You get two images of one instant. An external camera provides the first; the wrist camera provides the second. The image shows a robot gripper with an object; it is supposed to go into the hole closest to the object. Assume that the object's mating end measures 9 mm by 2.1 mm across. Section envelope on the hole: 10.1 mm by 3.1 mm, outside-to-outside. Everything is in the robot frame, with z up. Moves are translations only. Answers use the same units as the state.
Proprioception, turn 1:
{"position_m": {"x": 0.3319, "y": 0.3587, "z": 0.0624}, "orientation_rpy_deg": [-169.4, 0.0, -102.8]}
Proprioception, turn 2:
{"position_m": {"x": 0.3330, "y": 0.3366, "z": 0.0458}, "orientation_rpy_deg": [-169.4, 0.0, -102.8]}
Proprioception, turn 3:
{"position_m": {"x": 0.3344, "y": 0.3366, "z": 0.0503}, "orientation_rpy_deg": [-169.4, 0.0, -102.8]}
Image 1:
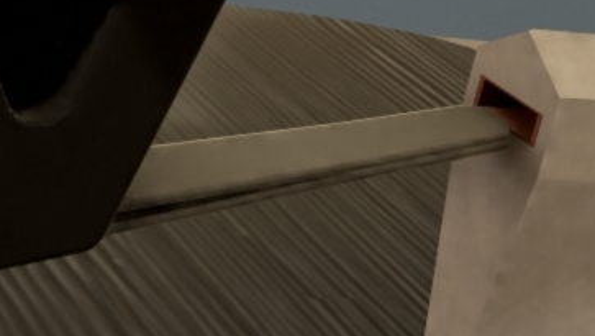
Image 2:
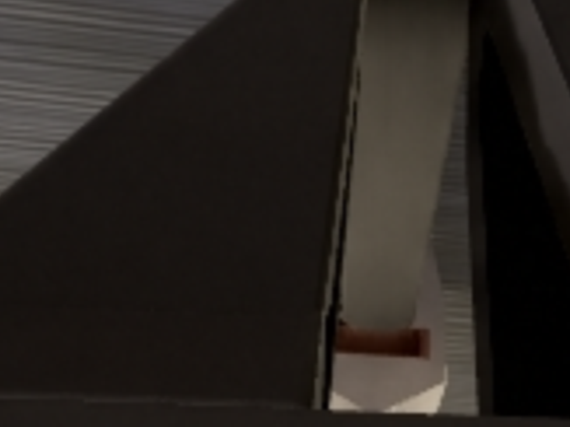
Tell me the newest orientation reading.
[-169.4, 0.0, -102.8]
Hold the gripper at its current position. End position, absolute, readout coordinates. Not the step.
{"x": 0.3344, "y": 0.3366, "z": 0.0503}
